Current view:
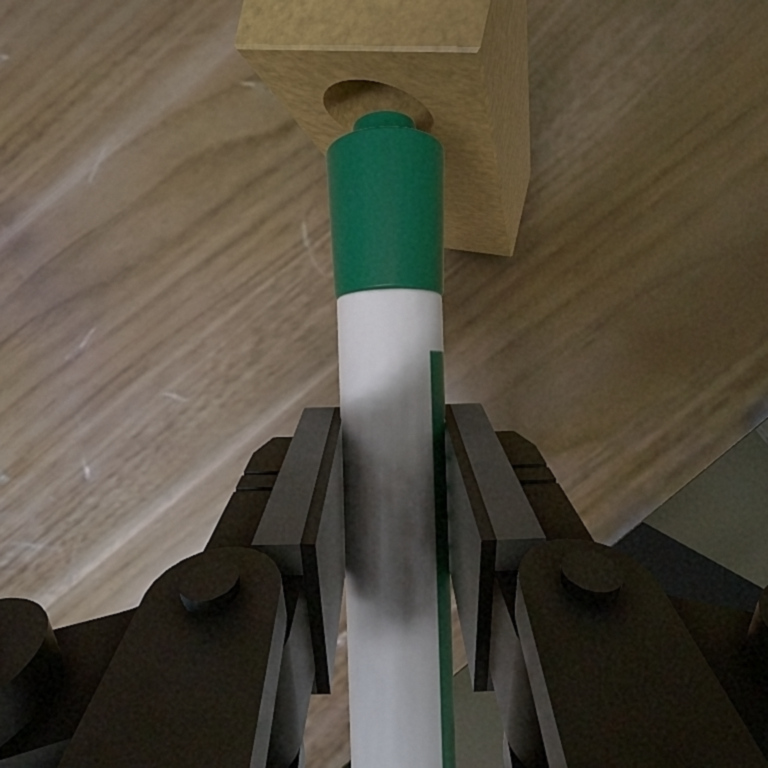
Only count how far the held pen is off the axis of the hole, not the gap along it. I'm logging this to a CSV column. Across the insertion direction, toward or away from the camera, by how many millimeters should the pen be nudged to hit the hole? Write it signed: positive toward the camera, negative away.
-13

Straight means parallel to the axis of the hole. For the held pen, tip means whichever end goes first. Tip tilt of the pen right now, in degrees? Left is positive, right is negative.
+14.0°

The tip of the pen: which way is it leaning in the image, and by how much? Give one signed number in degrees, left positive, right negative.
14.0°

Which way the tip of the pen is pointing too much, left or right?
It points too much to the left.

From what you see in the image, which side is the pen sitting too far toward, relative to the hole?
The right

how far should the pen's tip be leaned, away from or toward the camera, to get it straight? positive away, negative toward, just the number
-2.0°

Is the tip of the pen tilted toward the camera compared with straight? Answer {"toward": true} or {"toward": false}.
{"toward": false}
